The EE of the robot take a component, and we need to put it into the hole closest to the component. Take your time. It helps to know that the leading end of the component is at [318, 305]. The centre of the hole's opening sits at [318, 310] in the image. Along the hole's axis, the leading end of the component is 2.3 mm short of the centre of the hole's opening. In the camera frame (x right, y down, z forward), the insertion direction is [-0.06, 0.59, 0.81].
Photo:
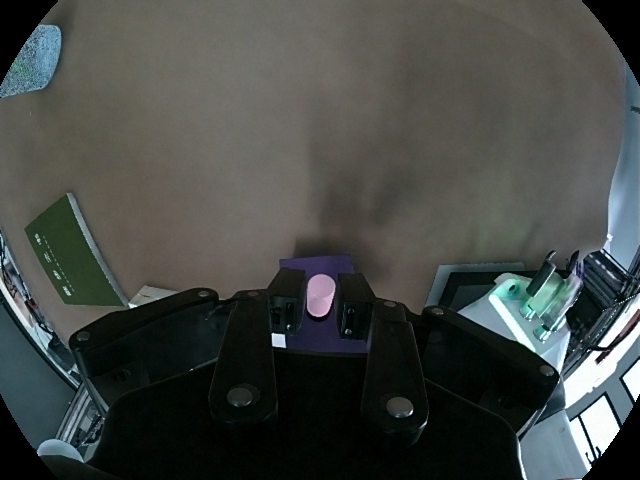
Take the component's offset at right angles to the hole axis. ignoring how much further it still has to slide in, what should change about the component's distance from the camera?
make it closer
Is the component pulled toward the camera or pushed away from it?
pushed
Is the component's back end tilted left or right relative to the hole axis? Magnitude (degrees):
0°
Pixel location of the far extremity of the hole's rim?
[320, 299]
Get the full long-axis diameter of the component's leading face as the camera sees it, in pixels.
23
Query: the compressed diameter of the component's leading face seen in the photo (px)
21
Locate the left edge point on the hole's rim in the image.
[306, 308]
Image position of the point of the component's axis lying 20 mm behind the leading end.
[320, 294]
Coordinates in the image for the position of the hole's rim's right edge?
[330, 312]
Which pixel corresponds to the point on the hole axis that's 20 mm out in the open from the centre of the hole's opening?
[320, 299]
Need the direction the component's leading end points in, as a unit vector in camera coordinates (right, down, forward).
[-0.06, 0.58, 0.81]
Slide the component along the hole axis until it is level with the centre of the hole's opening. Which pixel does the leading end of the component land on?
[318, 307]
